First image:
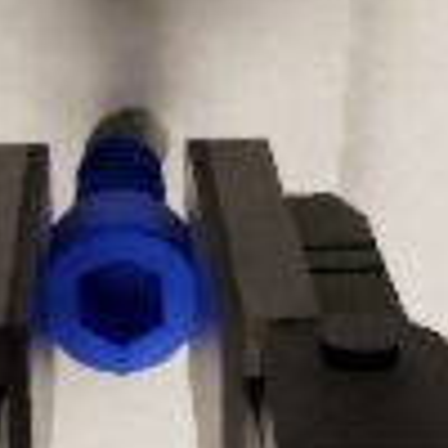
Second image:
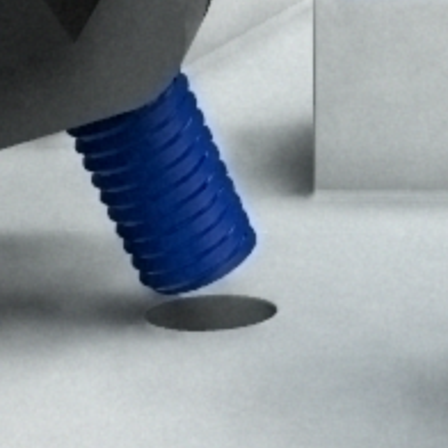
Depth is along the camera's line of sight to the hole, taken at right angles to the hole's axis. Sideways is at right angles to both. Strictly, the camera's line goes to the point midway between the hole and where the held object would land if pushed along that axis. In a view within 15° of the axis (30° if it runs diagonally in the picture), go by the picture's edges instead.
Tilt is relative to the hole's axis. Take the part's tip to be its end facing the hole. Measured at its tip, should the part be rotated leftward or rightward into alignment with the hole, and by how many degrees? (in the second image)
Leftward, 21.0°

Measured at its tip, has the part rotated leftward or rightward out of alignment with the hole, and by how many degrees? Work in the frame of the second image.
Rightward, 21.0°

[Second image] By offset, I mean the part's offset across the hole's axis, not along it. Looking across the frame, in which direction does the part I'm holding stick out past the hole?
To the left.

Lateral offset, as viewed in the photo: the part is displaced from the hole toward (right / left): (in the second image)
Left

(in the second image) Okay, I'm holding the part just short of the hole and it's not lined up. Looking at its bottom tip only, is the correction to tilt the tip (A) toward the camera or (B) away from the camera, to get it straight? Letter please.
A

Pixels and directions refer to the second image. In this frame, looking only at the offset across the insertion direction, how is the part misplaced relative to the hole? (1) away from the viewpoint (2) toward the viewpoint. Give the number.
2

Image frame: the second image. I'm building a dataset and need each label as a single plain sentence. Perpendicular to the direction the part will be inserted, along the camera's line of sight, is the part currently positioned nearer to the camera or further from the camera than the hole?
It is positioned nearer to the camera.
